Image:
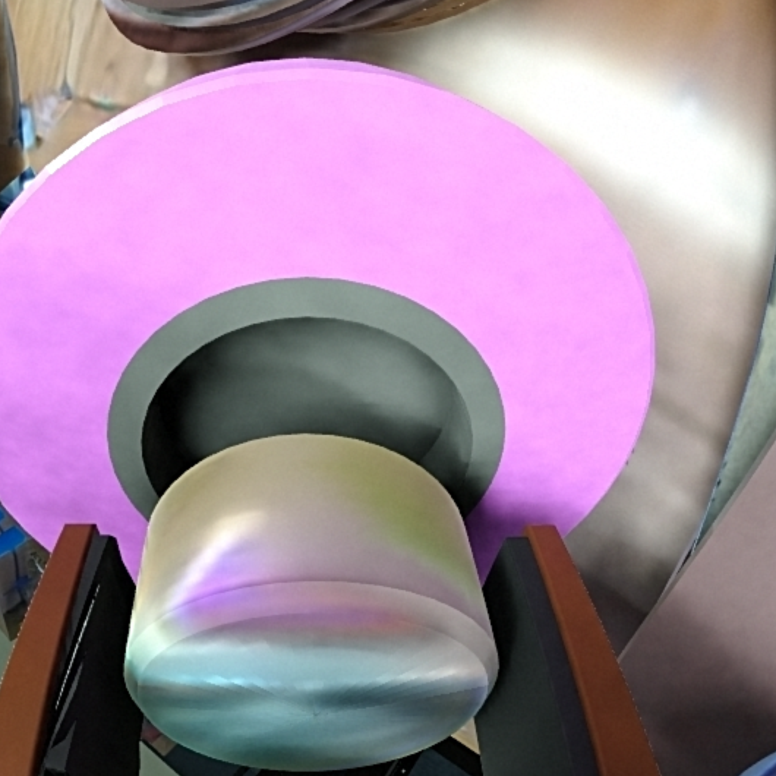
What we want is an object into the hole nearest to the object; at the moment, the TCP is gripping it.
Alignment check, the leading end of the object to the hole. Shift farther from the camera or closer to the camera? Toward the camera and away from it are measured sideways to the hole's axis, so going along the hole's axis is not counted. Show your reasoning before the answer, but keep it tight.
Leading end at [307, 570], hole at [308, 467]
Gap along the axis ≈ 12.3 mm
Pushed straight in, it lands at [305, 505]
Its miss has a component of 38.0 px farther from the camera
Scale that way ≈ 4.34 px/mm
Offset = 38.0 / 4.34 = 8.8 mm
Answer: Closer
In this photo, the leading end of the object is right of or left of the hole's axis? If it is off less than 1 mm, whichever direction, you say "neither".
neither
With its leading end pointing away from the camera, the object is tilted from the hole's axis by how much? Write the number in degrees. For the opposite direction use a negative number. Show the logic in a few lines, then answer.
Leading end at [307, 570]
20 mm back along its center line: [311, 695]
If it were straight, that would be at [312, 702]
The difference has a component of 6.2 px closer to the camera
At about 2.56 px/mm, that's 6.2 / 2.56 = 2.4 mm
Its tail end leans asin(2.4 / 20) = 7° that way, so its leading end points farther from the camera
Answer: 7
